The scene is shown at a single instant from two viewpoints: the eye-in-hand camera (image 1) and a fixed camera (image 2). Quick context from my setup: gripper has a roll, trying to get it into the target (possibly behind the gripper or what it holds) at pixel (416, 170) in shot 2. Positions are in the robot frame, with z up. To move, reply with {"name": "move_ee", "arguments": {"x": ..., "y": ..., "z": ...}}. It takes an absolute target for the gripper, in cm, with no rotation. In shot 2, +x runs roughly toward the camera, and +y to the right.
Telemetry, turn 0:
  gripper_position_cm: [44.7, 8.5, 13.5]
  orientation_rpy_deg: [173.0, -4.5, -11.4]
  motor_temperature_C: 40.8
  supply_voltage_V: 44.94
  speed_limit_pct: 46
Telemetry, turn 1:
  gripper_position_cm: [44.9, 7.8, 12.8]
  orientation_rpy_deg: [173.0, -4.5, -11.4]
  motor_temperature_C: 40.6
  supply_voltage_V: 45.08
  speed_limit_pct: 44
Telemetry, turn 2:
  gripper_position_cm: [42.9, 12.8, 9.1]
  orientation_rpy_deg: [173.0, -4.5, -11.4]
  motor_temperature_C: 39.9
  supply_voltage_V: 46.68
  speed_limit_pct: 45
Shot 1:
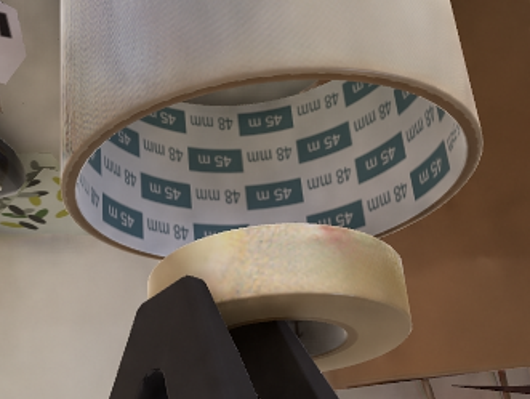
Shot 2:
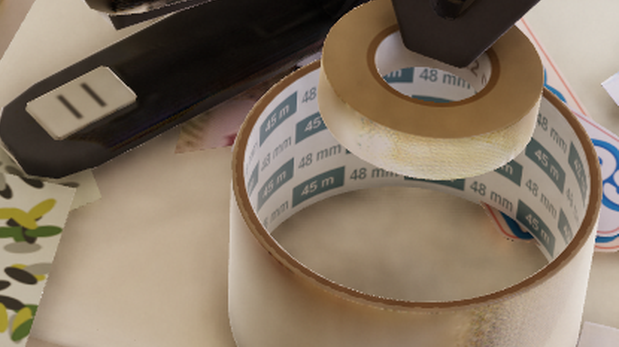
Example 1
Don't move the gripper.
{"name": "move_ee", "arguments": {"x": 42.9, "y": 12.8, "z": 9.1}}
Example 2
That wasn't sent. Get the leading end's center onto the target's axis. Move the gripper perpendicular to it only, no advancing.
{"name": "move_ee", "arguments": {"x": 43.1, "y": 12.7, "z": 9.1}}
